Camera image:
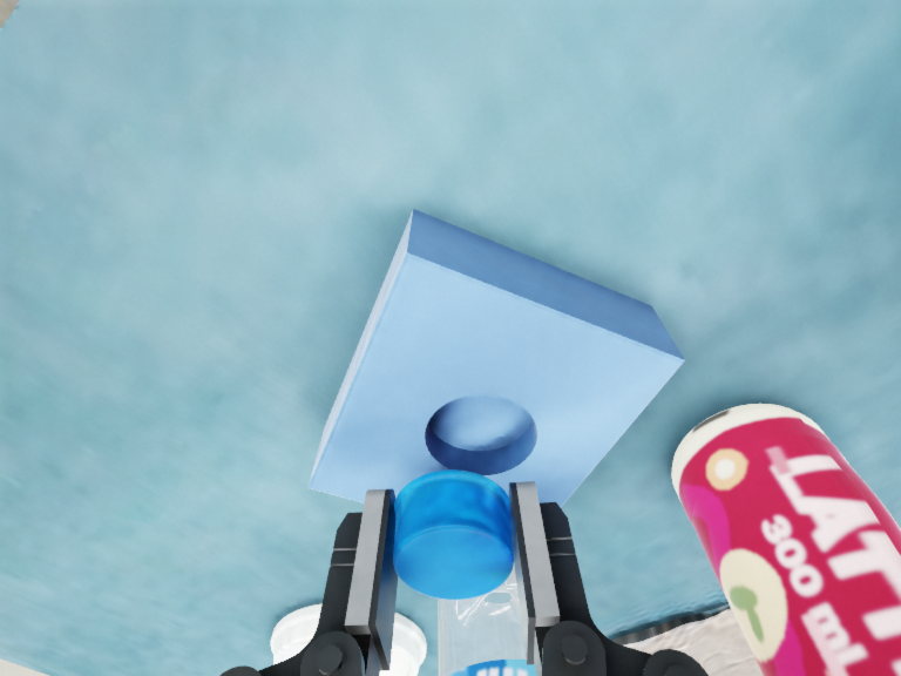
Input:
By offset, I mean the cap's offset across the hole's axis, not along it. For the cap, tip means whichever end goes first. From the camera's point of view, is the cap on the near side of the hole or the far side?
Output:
The far side.
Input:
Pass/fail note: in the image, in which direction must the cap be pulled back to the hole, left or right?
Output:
Right
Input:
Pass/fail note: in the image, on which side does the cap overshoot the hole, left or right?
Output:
Left
